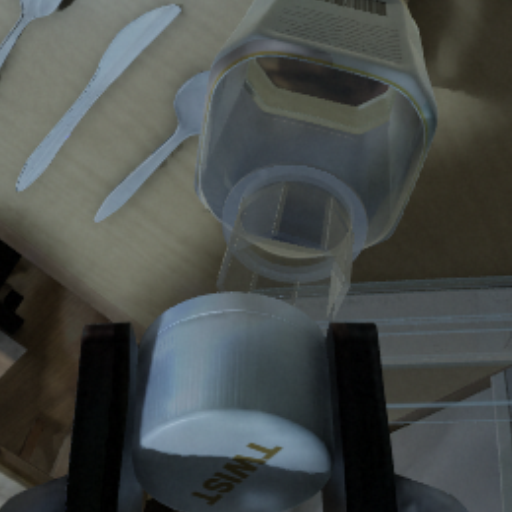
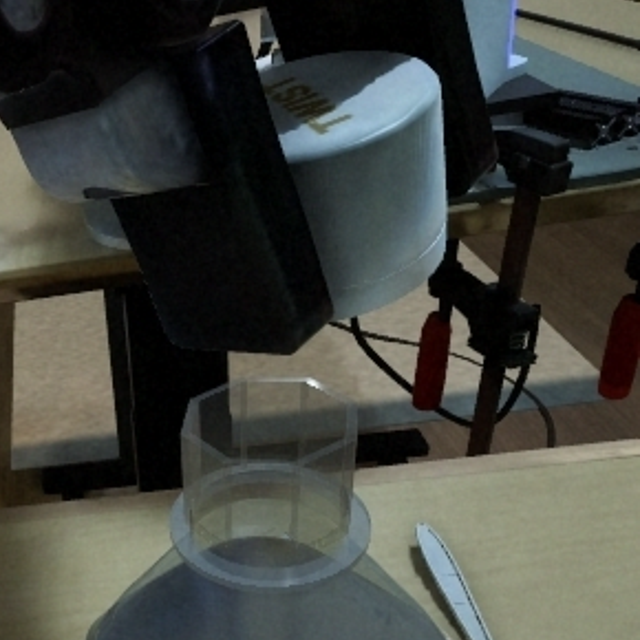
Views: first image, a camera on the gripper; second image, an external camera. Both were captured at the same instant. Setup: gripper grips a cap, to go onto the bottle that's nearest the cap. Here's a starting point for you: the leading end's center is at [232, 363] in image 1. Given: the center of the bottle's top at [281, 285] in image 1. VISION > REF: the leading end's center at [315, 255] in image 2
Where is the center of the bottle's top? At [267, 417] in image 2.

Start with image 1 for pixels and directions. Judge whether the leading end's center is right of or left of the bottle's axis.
Left

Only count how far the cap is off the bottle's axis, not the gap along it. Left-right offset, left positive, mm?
5 mm

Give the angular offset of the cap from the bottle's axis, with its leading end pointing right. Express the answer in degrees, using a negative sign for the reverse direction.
-10

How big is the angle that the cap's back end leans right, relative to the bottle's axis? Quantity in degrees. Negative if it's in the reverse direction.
10

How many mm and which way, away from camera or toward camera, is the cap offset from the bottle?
3 mm toward the camera.
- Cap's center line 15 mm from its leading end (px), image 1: [231, 437]
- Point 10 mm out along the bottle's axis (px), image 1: [274, 320]
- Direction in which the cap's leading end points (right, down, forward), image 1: [0.01, -0.73, 0.68]
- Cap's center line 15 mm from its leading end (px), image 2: [307, 153]
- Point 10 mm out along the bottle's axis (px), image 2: [268, 360]
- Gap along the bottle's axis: 2.5 cm
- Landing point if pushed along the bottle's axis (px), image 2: [307, 410]
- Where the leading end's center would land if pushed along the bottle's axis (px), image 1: [256, 269]
